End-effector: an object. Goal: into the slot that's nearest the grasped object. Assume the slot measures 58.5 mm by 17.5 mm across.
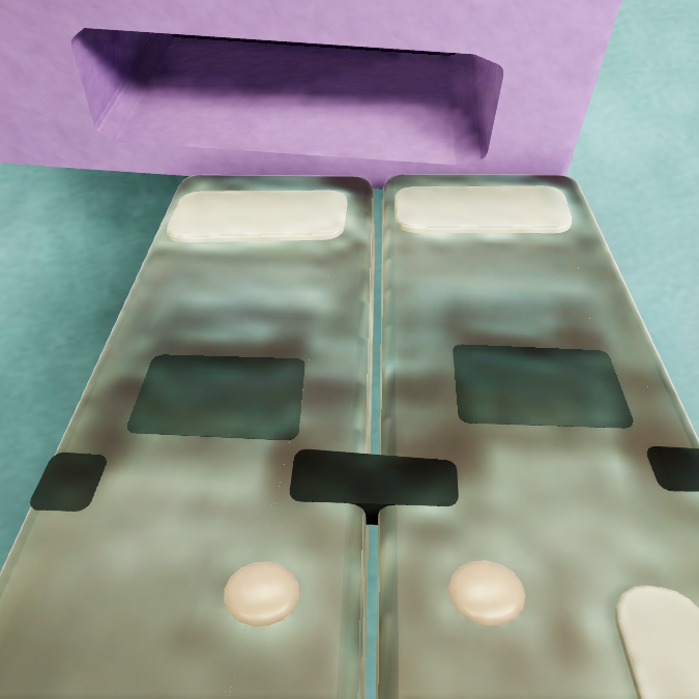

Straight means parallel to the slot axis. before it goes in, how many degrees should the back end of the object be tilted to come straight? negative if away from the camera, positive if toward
-7°
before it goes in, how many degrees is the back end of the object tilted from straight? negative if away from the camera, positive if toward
+7°
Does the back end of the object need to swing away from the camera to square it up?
Yes
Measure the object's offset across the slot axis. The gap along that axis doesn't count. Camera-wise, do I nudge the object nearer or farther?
nearer
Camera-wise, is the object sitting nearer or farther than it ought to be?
farther
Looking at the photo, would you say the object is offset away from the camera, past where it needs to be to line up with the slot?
Yes
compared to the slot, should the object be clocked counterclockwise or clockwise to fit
clockwise
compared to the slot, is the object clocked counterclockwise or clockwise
counterclockwise
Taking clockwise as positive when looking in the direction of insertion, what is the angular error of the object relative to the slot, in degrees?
-4°
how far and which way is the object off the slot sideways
15 mm right
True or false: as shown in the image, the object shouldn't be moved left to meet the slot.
False
